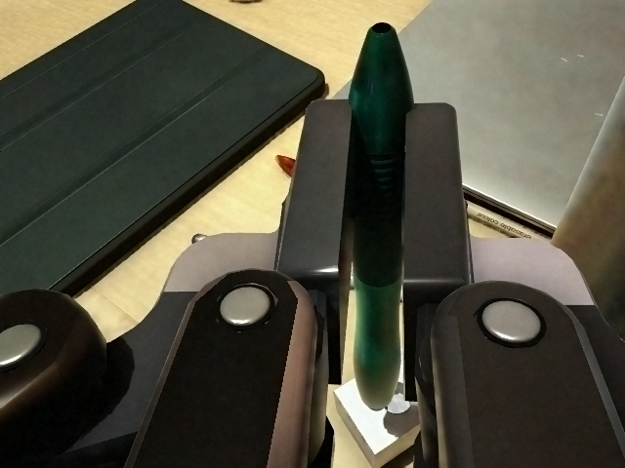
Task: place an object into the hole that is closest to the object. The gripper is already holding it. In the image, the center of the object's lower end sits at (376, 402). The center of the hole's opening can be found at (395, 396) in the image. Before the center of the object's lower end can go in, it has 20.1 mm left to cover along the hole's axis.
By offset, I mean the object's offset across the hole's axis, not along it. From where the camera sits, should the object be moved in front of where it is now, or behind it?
behind

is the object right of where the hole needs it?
no

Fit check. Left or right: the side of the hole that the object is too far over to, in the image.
Left

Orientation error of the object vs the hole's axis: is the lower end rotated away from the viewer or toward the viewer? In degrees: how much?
Toward, 1°

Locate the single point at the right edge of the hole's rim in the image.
(412, 398)

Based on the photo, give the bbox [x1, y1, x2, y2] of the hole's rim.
[379, 381, 412, 413]

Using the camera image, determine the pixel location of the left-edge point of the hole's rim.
(379, 395)

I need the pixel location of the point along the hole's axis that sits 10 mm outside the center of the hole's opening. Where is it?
(396, 388)

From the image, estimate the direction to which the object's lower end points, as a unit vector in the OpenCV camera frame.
[0.09, 0.59, 0.80]

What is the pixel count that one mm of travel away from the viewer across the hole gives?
2.6

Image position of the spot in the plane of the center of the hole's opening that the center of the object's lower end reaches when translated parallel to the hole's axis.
(376, 418)

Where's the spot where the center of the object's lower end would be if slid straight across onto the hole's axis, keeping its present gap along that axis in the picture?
(397, 378)

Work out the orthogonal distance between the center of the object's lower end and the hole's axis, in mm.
11.4 mm

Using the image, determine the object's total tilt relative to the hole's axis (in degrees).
1°
